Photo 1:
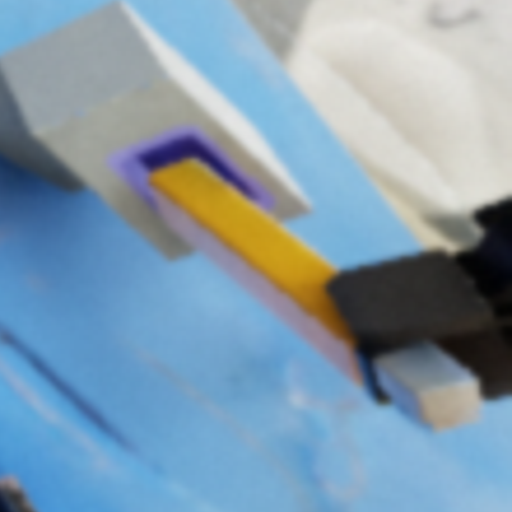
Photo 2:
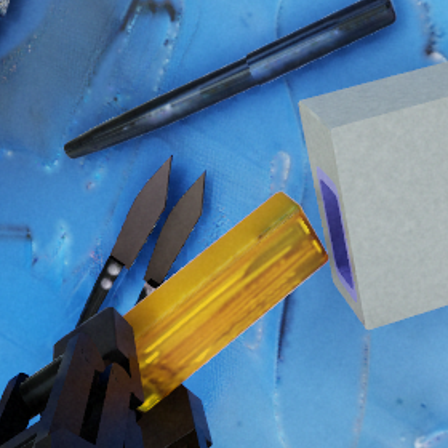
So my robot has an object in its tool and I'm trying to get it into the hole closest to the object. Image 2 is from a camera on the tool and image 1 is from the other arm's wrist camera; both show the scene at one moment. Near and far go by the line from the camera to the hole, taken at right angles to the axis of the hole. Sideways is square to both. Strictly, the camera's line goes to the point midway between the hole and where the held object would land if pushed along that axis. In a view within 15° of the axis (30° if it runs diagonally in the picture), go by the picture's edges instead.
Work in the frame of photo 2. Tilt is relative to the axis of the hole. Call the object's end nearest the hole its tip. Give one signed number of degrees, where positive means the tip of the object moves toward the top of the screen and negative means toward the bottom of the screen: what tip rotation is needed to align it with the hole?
-23

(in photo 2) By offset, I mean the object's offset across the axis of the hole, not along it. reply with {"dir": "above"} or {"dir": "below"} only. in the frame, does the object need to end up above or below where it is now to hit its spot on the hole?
{"dir": "below"}

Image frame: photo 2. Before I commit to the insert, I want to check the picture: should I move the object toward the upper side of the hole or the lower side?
Move it toward the lower side in the picture.
